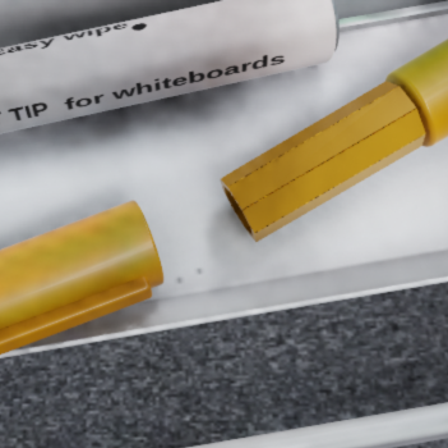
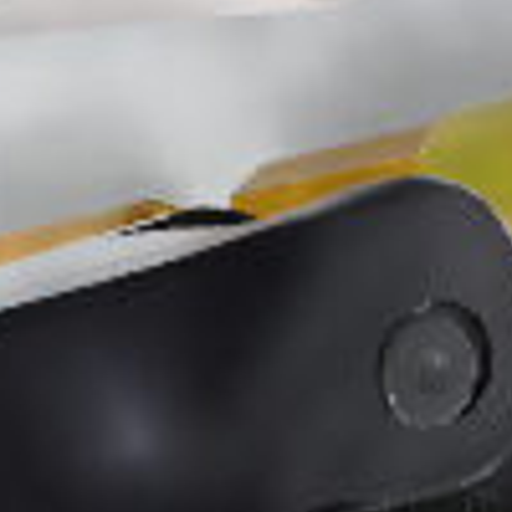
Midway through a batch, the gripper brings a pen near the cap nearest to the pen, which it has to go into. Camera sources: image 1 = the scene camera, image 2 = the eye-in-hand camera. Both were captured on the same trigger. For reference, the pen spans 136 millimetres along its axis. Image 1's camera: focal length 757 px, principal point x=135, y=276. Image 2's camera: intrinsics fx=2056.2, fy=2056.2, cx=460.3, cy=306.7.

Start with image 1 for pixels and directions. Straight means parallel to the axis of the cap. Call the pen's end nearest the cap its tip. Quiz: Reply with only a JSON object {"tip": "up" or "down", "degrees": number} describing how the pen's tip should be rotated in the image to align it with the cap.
{"tip": "up", "degrees": 11}

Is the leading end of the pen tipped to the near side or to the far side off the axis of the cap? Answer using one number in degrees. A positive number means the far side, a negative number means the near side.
+8

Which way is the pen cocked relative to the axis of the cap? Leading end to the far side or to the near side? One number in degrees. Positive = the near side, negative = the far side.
-8

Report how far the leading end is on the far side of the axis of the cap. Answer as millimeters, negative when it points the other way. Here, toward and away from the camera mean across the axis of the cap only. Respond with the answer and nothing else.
+3.4

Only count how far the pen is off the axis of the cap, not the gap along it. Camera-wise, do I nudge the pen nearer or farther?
nearer
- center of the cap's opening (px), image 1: x=148, y=241
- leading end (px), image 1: x=238, y=210
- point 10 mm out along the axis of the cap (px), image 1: x=199, y=223
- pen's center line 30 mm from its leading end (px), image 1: x=377, y=128
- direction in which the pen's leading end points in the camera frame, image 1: [-0.86, 0.50, 0.06]
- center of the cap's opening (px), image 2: x=159, y=274
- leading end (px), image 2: x=284, y=228
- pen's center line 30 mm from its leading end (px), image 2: x=448, y=198
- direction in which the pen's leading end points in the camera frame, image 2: [-0.56, 0.06, 0.82]
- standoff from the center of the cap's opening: 18.3 mm
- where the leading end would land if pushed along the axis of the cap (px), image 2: x=169, y=247
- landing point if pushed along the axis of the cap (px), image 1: x=147, y=242

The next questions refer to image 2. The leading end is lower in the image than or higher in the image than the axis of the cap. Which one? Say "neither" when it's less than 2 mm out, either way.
higher

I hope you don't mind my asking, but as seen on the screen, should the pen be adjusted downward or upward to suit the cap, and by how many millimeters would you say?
Downward, 2.7 mm

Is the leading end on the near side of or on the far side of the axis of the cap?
far side
